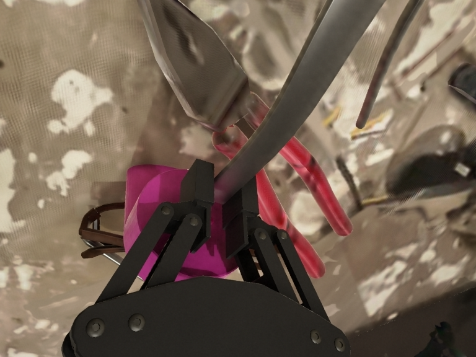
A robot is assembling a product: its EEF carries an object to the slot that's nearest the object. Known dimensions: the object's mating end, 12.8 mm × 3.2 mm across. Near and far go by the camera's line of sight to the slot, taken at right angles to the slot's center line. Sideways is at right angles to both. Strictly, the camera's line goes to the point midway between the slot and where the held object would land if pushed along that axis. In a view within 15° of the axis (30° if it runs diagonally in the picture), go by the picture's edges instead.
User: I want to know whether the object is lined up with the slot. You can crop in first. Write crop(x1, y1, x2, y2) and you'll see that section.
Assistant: crop(150, 110, 300, 260)
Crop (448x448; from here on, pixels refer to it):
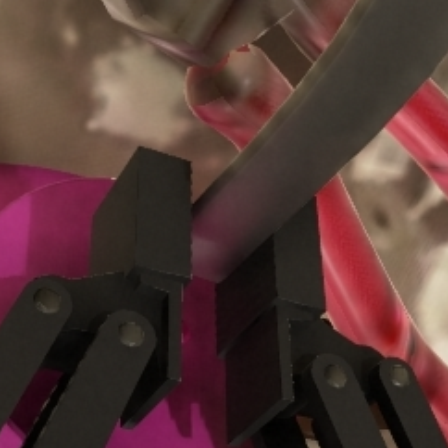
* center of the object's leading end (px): (188, 266)
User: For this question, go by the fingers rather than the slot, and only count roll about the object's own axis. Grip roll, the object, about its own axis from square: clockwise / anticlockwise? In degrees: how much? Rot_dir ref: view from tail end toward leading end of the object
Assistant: clockwise, 4.4 degrees
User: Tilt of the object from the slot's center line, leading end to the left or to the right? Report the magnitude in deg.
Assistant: right, 0.2 degrees
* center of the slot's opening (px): (147, 323)
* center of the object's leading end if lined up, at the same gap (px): (181, 281)
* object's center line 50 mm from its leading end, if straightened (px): (373, 32)
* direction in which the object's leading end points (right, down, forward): [-0.42, 0.50, 0.76]
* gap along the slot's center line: 12.4 mm
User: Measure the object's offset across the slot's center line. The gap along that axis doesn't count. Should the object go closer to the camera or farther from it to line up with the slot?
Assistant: Closer
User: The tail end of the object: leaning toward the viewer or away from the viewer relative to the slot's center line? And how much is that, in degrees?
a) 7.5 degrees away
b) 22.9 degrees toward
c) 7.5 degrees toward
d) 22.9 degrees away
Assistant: c
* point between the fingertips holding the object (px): (202, 196)
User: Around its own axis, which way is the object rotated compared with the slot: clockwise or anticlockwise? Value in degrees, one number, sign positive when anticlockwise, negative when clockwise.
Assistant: -1.9
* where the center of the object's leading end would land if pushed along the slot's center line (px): (154, 309)
